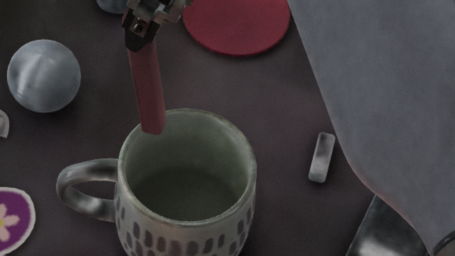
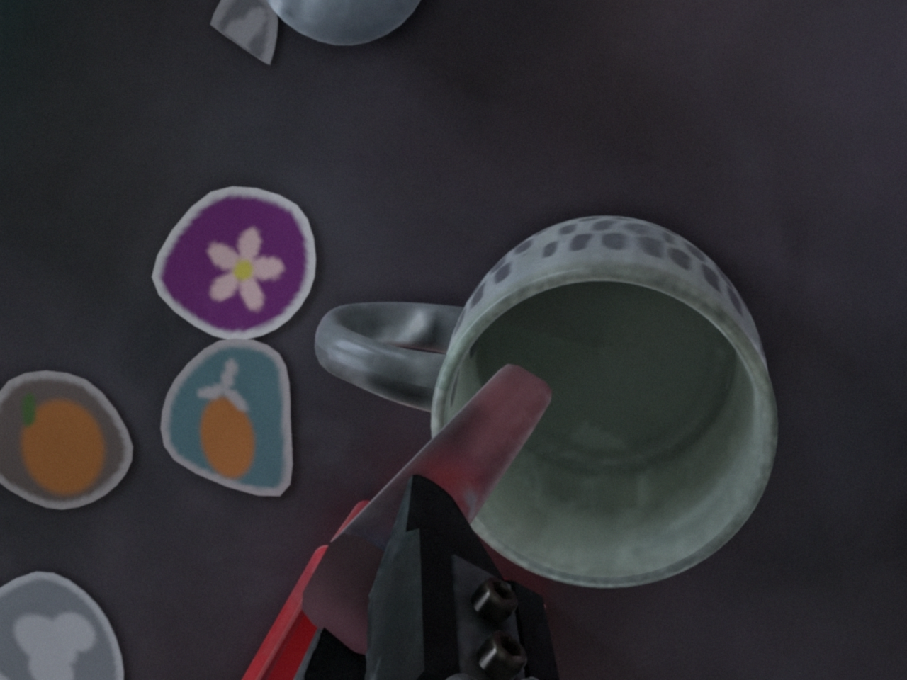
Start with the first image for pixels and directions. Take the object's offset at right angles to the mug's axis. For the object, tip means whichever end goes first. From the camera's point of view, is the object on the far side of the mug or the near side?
The far side
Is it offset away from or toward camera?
Away
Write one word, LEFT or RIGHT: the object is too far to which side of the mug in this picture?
LEFT
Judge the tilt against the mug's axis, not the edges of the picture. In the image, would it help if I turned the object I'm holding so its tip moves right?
No
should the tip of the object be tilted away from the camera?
yes
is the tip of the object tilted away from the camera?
no
